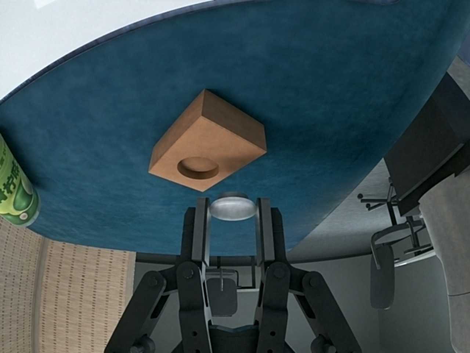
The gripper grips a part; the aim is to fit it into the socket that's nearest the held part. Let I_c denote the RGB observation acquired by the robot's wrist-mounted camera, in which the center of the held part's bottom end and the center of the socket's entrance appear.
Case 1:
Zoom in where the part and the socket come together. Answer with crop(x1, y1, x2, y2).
crop(130, 110, 340, 320)
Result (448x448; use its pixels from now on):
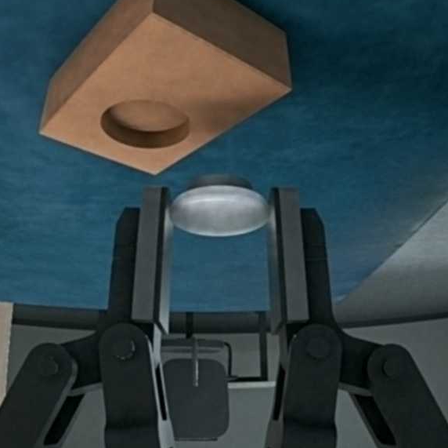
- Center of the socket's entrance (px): (145, 126)
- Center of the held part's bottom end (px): (219, 189)
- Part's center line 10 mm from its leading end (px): (219, 221)
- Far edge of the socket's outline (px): (147, 148)
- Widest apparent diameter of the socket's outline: 91 px
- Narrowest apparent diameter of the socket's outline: 49 px
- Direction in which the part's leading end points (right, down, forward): [-0.01, -0.86, 0.51]
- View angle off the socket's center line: 58 deg
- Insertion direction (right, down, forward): [-0.01, -0.86, 0.50]
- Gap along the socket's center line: 25 mm
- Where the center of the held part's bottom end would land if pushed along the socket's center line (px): (218, 115)
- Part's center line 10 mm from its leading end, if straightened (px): (219, 222)

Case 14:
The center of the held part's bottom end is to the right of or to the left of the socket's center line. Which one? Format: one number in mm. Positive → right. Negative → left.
23

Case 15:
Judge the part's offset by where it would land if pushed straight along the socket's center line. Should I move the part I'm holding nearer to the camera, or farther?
I should move it farther.

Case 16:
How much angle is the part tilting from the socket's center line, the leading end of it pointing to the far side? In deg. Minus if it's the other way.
1

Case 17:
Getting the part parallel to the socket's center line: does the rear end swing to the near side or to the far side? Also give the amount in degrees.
Far side, 1 deg
